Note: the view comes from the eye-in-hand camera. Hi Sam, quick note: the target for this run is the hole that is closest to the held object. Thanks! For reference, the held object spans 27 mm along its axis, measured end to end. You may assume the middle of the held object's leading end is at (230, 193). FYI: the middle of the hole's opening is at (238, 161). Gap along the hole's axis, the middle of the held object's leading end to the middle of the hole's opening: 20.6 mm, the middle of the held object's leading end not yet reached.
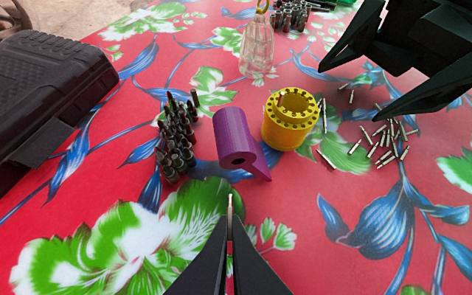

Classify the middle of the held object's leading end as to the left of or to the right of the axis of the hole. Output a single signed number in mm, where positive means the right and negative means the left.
-9

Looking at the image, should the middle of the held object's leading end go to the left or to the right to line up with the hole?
right

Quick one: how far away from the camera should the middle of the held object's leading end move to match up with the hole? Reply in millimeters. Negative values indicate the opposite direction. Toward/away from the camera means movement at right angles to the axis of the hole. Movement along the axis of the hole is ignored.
-2
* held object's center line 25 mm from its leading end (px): (229, 237)
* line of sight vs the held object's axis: 71.1°
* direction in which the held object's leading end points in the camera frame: [0.00, -0.84, 0.55]
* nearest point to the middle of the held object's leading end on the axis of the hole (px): (244, 190)
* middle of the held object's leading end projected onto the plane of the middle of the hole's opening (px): (225, 165)
